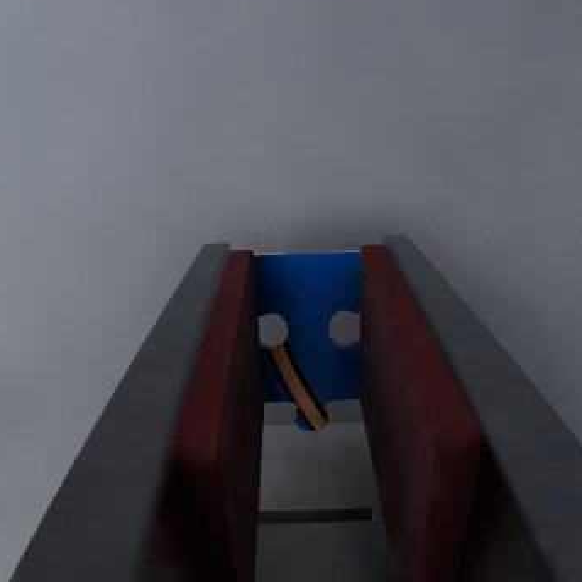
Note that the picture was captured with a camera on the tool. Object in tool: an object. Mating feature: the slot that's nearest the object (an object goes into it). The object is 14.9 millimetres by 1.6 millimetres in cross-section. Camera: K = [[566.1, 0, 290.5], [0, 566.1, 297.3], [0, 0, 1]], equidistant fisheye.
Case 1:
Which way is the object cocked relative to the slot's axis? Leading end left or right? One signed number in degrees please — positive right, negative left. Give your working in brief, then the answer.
Leading end at [312, 429]
20 mm back along its center line: [306, 289]
If it were straight, that would be at [310, 289]
The difference has a component of 4.1 px left
At about 7.7 px/mm, that's 4.1 / 7.7 = 0.5 mm
Its tail end leans asin(0.5 / 20) = 1° that way, so its leading end points right
=> 1

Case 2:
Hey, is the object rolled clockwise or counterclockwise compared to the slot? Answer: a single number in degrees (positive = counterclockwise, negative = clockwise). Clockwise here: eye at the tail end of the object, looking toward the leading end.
-3

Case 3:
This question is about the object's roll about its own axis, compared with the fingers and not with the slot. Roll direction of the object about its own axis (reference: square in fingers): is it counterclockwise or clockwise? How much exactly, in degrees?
Clockwise, 2 degrees

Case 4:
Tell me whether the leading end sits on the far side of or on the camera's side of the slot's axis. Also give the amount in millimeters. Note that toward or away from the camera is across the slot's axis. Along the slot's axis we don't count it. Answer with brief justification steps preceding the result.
Leading end at [312, 429], slot at [311, 516]
Gap along the axis ≈ 7.5 mm
Pushed straight in, it lands at [312, 474]
Its miss has a component of 41.4 px away from the camera
Scale that way ≈ 3.86 px/mm
Offset = 41.4 / 3.86 = 10.7 mm
=> Far side, 10.7 mm
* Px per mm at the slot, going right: 7.8
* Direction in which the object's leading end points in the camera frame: [0.05, 0.97, 0.22]
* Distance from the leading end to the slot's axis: 10.7 mm
